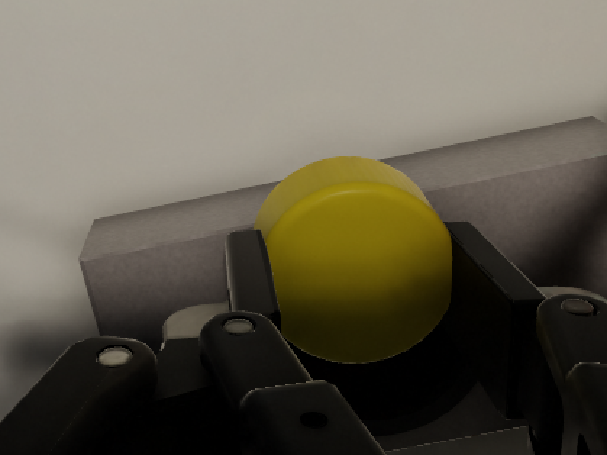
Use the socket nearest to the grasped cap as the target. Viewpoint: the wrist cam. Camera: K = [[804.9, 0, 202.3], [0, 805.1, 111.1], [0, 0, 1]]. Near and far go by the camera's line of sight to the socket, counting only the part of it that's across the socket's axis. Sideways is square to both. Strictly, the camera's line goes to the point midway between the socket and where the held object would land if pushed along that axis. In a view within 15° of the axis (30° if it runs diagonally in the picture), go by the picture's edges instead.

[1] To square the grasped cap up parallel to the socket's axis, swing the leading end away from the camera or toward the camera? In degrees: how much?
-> away, 1°
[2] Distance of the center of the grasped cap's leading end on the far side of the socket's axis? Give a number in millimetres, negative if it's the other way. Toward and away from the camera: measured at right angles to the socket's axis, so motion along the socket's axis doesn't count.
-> -24
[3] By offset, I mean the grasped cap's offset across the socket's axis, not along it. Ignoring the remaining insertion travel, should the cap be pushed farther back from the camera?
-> Yes.
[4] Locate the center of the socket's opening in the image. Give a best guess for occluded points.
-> [376, 334]
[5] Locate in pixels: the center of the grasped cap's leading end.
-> [343, 243]
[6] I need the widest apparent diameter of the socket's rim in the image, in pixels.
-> 198 px
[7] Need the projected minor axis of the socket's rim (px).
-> 175 px
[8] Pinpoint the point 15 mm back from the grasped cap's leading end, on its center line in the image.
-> [355, 275]
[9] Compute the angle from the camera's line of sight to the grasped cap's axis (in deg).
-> 26°
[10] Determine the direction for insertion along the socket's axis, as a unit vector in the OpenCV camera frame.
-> [0.02, -0.24, 0.97]
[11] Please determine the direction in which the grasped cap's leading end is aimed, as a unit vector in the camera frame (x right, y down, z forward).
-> [0.02, -0.27, 0.96]
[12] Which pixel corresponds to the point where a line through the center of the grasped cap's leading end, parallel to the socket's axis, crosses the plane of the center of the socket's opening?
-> [343, 241]
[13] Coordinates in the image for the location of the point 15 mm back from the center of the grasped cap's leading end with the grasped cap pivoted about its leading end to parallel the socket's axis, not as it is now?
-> [355, 273]
